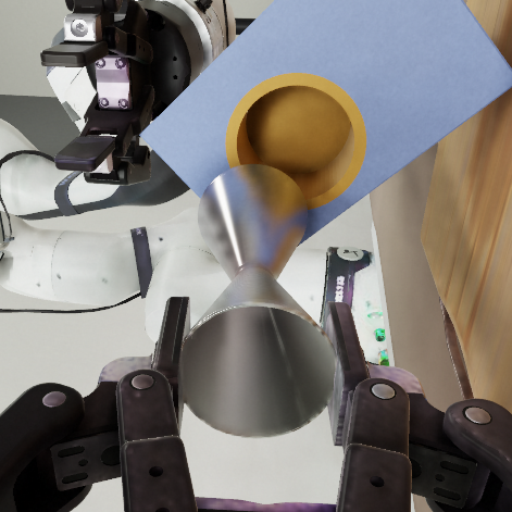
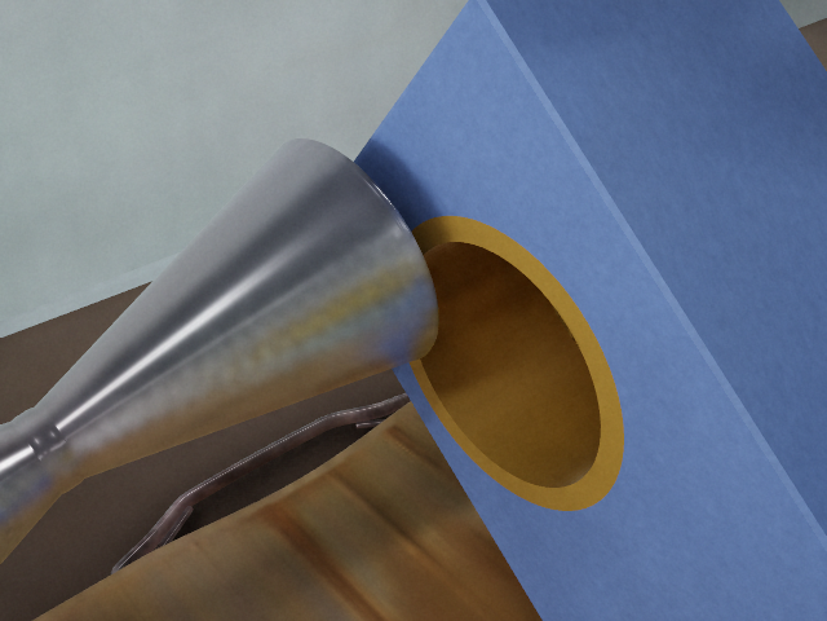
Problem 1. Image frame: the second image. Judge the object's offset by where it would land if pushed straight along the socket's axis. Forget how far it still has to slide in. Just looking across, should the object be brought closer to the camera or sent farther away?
closer
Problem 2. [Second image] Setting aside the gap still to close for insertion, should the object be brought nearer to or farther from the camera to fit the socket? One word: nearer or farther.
nearer
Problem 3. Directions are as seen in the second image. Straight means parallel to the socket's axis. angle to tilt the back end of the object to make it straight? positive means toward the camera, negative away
+2°
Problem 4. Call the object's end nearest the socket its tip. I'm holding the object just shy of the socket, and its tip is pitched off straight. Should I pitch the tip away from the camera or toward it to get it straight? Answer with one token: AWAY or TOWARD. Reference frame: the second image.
AWAY
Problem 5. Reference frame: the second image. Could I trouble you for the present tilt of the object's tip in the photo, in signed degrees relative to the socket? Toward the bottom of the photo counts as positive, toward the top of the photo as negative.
-6°
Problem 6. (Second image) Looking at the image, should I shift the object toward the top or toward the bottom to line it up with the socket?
Shift it toward the bottom of the image.
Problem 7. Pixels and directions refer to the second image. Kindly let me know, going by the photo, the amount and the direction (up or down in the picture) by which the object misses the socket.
Up, 31 mm
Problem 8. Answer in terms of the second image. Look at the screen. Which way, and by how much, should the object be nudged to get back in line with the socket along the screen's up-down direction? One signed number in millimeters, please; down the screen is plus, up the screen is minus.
+31 mm
